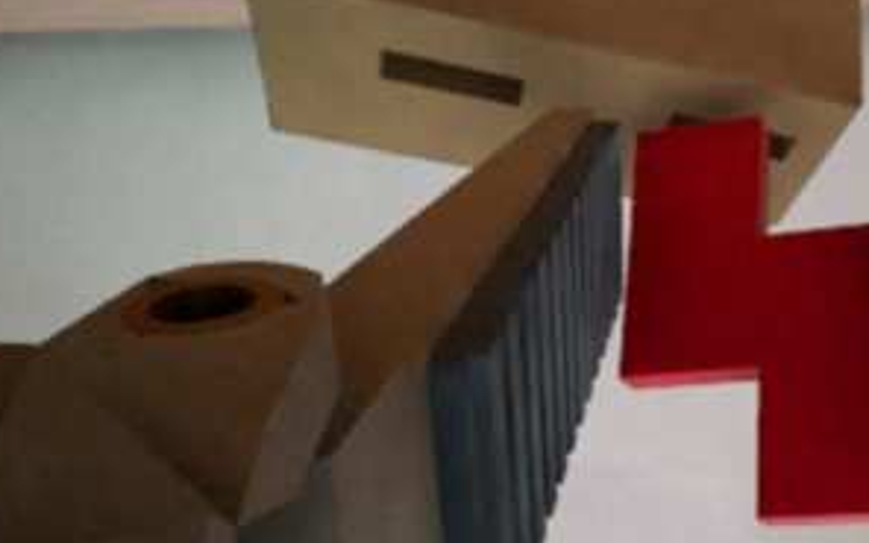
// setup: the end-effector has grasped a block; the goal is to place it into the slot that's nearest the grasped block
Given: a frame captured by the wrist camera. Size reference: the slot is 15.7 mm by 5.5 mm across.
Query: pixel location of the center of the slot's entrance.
(730, 137)
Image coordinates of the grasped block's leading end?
(703, 133)
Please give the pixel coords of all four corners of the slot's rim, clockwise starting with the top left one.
(673, 111), (798, 138), (783, 161), (662, 136)
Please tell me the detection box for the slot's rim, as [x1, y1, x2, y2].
[662, 111, 798, 161]
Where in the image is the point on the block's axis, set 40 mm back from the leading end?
(688, 477)
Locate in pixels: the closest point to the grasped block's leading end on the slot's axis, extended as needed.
(729, 163)
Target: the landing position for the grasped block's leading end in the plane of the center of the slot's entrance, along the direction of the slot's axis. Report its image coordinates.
(705, 107)
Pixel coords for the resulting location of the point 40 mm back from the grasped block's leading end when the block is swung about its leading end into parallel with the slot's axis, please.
(681, 473)
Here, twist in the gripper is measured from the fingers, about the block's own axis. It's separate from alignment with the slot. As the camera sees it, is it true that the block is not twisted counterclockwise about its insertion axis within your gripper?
No
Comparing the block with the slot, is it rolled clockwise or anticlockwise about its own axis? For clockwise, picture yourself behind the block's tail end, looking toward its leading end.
Anticlockwise
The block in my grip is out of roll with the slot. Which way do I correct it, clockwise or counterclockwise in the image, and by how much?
Clockwise, by 33.5°.
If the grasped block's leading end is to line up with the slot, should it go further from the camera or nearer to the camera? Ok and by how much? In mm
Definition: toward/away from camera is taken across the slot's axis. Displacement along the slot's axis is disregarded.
Further, 5.8 mm
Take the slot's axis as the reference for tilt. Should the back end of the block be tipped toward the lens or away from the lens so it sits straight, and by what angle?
Toward the lens, 1.8°
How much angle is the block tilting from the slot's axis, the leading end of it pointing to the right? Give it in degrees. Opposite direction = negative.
-1.0
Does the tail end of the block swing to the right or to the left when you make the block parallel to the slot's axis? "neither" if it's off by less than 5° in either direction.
neither
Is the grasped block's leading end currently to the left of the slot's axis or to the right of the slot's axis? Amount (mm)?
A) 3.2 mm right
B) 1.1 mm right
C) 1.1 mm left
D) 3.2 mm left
D
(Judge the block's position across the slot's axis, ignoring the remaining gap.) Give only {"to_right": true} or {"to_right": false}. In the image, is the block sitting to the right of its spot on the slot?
{"to_right": false}
